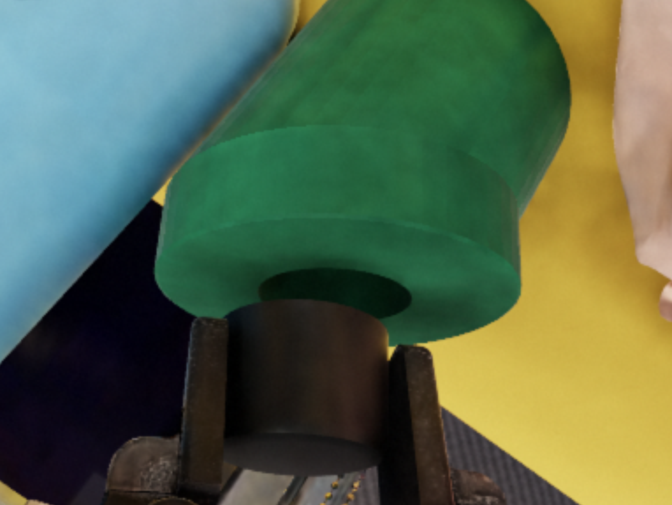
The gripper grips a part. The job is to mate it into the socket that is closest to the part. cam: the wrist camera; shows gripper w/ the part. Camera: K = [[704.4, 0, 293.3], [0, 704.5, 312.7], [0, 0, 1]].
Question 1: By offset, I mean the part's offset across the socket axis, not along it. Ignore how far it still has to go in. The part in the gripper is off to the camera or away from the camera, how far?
To the camera, 16.9 mm.

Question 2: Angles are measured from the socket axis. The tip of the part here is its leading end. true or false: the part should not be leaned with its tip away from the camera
true

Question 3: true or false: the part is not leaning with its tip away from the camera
false

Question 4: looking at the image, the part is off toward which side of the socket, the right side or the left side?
the left side

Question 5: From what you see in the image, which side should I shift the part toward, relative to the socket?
The right

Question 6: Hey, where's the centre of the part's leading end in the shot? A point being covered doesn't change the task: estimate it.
(302,335)

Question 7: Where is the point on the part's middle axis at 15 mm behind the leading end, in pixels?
(299,400)

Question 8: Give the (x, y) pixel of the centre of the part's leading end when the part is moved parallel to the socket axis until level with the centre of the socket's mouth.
(306,270)

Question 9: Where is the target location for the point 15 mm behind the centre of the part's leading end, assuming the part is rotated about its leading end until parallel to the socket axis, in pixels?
(298,402)

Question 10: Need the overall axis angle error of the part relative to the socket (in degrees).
6
